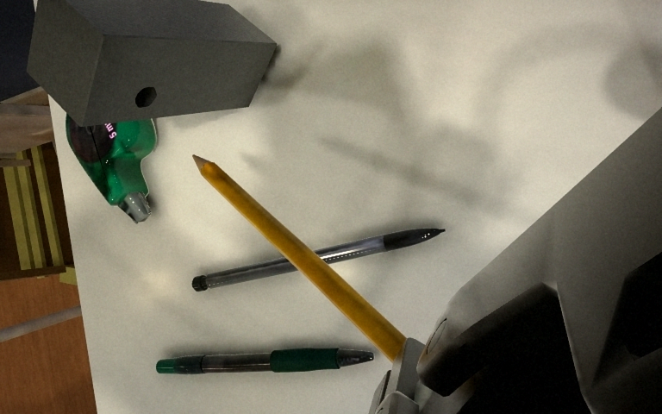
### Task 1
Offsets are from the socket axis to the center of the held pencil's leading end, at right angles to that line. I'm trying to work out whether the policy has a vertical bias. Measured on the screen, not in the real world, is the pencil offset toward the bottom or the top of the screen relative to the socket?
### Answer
Bottom
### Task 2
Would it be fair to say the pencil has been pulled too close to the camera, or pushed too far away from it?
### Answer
pushed
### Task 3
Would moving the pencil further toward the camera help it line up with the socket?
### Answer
Yes
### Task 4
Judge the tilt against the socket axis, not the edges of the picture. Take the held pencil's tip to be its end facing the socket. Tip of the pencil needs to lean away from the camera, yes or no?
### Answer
No
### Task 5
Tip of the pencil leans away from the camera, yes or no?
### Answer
Yes
